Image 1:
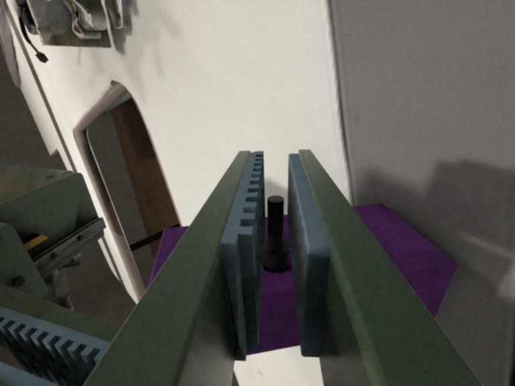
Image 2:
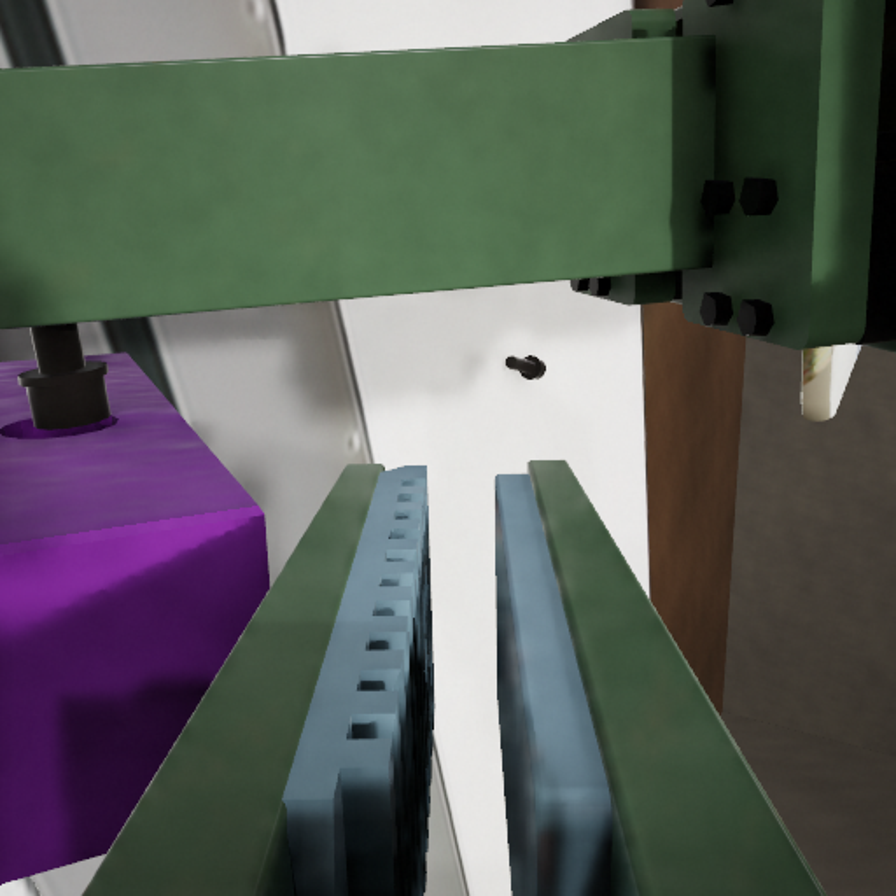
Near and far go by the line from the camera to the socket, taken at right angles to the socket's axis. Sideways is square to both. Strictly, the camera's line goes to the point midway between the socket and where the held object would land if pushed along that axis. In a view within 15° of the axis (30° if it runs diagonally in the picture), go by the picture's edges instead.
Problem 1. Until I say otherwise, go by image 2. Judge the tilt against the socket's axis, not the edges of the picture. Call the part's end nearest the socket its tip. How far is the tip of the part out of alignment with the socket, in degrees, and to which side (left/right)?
4.1 degrees, right
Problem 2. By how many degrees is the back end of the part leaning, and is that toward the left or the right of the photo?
4.1°, toward the left.
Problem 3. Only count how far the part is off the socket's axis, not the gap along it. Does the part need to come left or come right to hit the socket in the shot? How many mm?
Left, 1.5 mm
